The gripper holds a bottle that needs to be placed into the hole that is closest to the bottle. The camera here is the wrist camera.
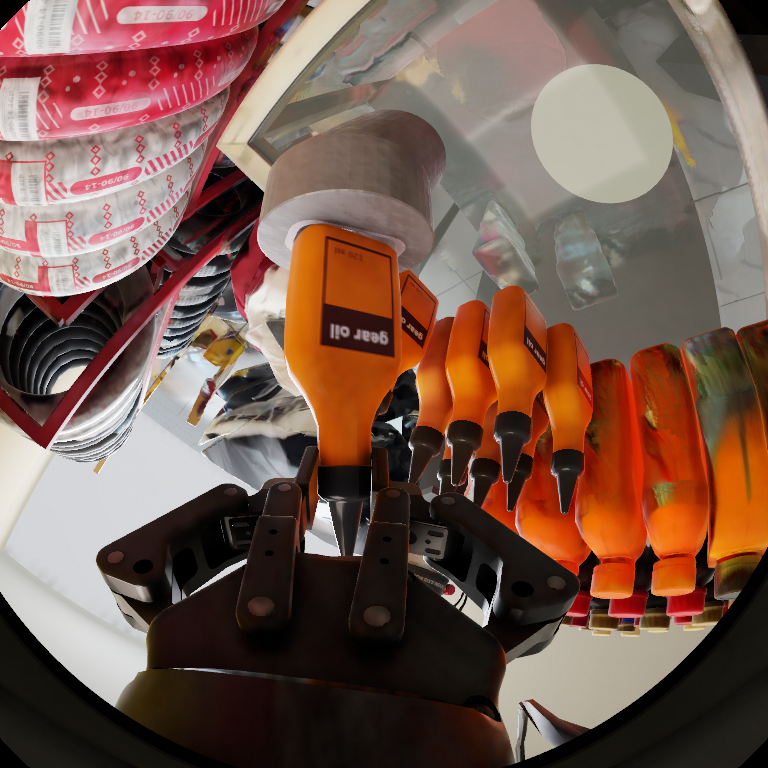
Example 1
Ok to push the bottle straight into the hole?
Not yet. Swing the bottle's rear end 5° away from the camera, pivoting on its leading end. Twist it 7° counterclockwise, as seen from its rear end. Move the bottle 6 mm away from the camera. Then guide it straight in.
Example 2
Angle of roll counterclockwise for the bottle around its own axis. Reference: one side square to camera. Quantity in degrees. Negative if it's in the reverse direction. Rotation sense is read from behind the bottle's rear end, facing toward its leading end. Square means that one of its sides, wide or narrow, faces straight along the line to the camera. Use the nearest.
-27
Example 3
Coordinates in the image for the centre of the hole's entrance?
[345, 245]
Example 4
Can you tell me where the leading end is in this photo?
[346, 245]
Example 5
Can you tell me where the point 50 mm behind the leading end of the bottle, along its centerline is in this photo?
[344, 329]
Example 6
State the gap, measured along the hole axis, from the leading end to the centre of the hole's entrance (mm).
4 mm
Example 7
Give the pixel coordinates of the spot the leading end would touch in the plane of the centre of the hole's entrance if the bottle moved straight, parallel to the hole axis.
[346, 239]
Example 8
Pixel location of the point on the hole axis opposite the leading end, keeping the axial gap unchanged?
[345, 251]
